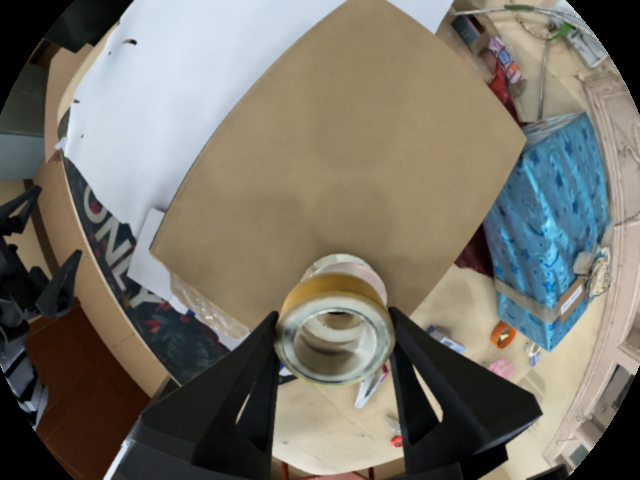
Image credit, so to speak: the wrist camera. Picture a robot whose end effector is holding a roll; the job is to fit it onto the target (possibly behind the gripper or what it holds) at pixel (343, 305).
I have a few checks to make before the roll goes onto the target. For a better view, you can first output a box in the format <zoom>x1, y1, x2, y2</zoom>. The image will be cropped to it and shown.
<zoom>200, 180, 420, 400</zoom>
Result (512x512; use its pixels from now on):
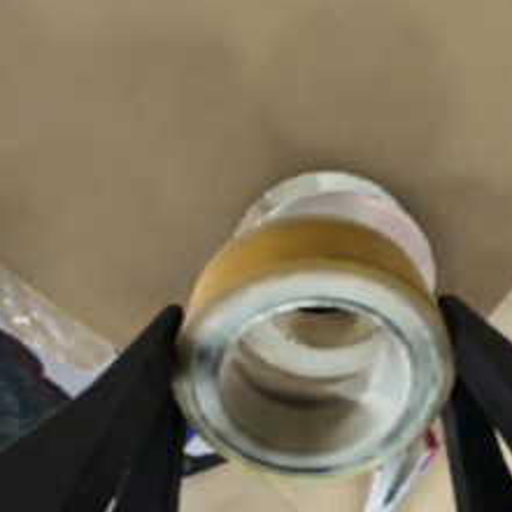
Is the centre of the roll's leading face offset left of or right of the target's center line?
left
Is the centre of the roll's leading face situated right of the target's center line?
no
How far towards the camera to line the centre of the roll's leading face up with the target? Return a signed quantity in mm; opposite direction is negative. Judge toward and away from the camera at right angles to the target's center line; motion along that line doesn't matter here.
-4.7
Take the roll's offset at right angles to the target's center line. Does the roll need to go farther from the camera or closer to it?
Farther from the camera, by 4.7 mm.
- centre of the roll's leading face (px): (310, 325)
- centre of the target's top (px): (333, 292)
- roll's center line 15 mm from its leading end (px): (313, 364)
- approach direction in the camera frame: [-0.04, -0.20, 0.98]
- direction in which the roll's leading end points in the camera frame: [0.02, -0.20, 0.98]
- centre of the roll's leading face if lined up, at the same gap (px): (346, 335)
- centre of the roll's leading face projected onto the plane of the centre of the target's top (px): (302, 283)
